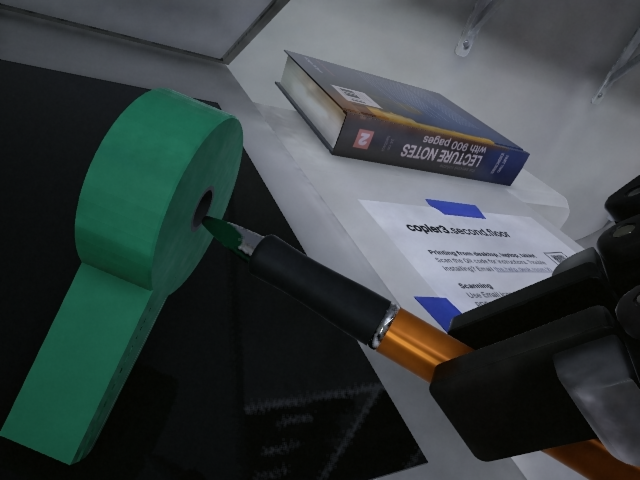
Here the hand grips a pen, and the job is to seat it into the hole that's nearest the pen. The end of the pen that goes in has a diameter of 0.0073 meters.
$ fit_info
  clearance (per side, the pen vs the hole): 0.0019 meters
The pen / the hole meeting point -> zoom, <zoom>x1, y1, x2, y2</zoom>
<zoom>140, 140, 330, 330</zoom>
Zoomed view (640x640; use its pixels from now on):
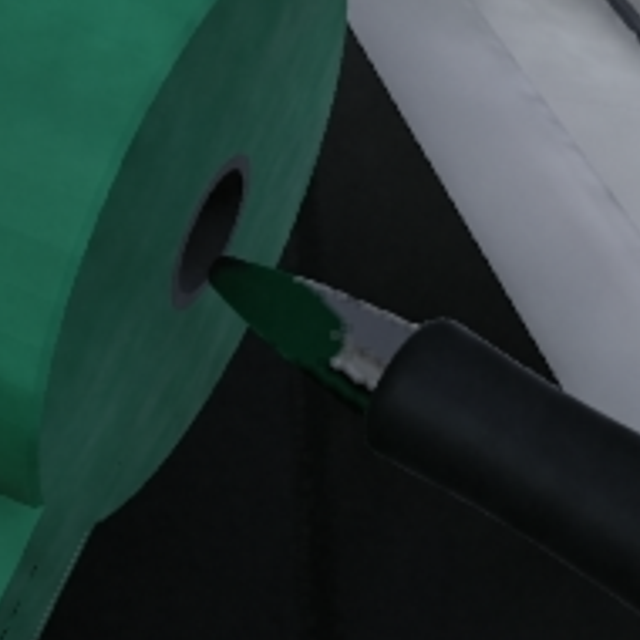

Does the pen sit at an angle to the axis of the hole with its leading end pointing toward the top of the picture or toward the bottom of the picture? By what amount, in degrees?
Up, 7.2 deg

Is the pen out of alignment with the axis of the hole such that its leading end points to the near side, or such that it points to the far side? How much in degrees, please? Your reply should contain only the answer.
Far side, 11.1 deg

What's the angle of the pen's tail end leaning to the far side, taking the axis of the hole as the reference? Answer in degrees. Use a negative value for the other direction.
-11.1

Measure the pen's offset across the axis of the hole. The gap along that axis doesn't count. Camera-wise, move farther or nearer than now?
Farther

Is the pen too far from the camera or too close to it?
Too close to the camera, by 3.2 mm.
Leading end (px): (216, 268)
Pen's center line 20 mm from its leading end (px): (425, 392)
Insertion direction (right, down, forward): [-0.92, -0.39, 0.01]
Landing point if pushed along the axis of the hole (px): (188, 257)
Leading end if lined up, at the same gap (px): (238, 243)
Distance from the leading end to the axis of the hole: 4.1 mm
